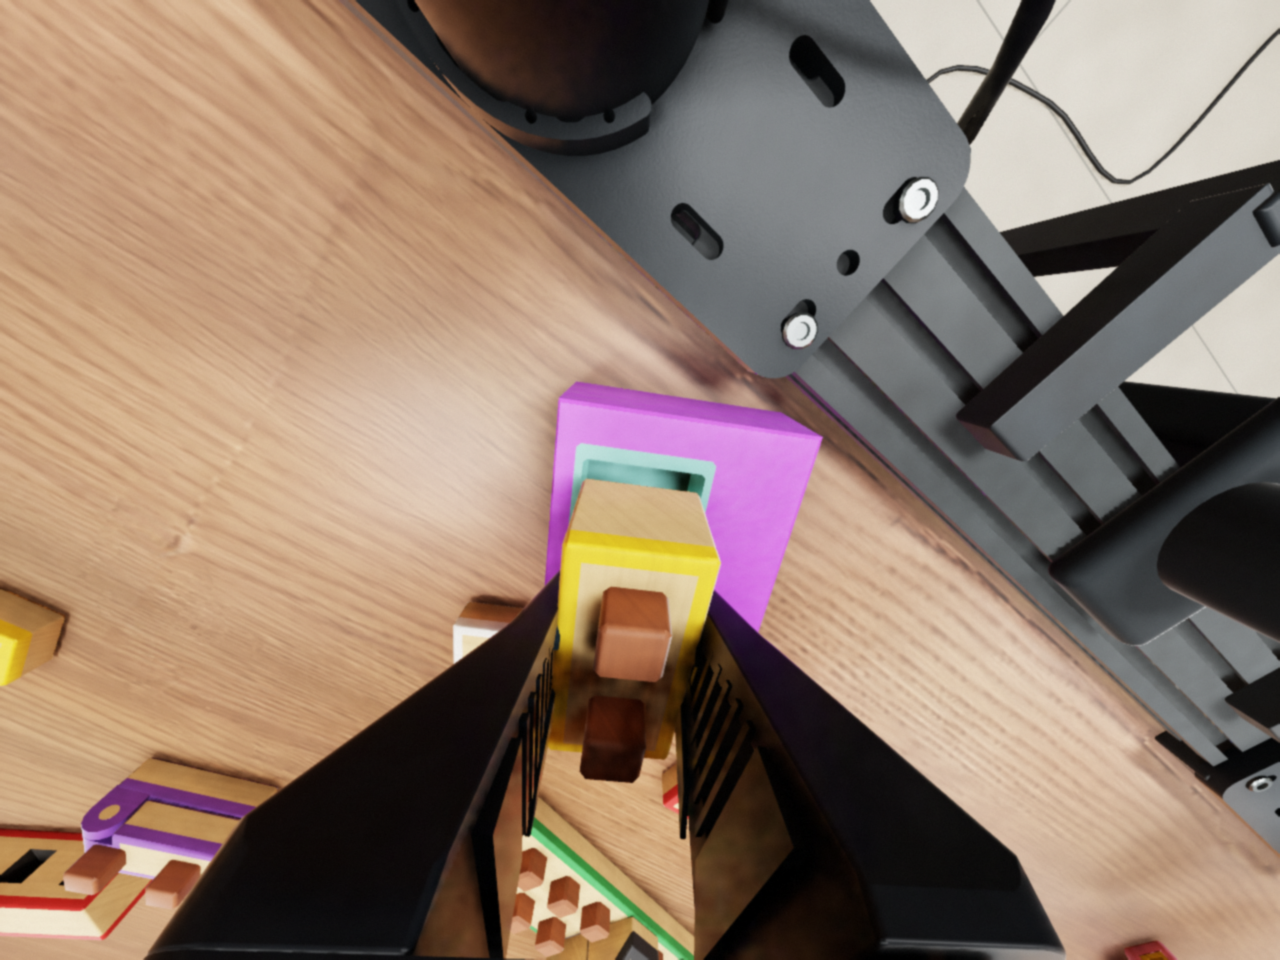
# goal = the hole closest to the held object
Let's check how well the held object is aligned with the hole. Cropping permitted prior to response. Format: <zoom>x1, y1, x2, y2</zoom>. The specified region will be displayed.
<zoom>490, 400, 880, 790</zoom>
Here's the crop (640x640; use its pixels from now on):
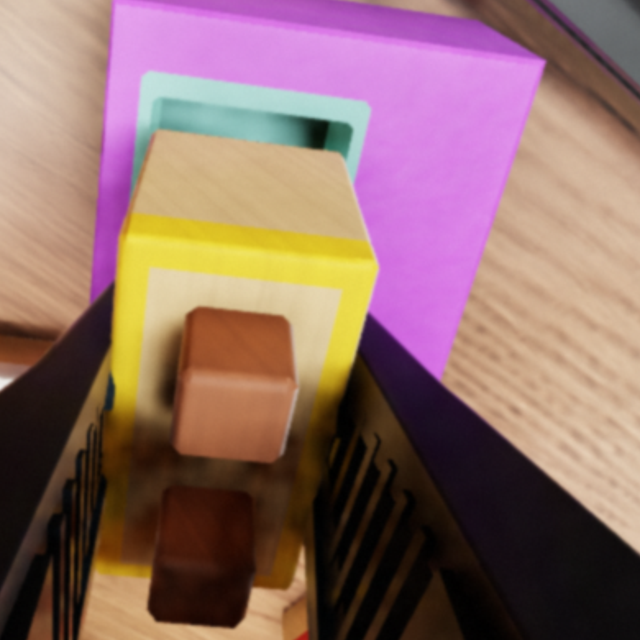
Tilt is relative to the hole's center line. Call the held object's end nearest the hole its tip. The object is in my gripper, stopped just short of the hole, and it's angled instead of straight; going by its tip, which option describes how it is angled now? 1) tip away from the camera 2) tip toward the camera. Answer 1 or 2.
2
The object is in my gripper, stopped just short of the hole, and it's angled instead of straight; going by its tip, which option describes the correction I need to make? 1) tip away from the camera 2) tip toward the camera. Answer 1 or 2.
1
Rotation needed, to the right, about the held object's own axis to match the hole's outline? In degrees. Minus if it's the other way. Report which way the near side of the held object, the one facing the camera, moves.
0
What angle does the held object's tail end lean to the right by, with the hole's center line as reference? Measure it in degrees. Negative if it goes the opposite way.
0
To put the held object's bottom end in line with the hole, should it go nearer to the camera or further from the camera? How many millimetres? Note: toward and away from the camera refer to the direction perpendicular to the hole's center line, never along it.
1 mm further
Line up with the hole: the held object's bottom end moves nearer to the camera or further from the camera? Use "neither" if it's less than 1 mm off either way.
neither
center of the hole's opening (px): (228, 272)
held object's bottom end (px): (224, 294)
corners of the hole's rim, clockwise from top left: (153, 95), (354, 123), (288, 414), (121, 396)
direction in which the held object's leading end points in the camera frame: [0.00, -0.40, 0.91]
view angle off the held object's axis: 38°
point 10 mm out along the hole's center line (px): (227, 303)
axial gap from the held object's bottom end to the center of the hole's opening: 8 mm
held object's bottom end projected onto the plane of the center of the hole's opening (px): (225, 269)
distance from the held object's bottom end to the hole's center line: 1 mm
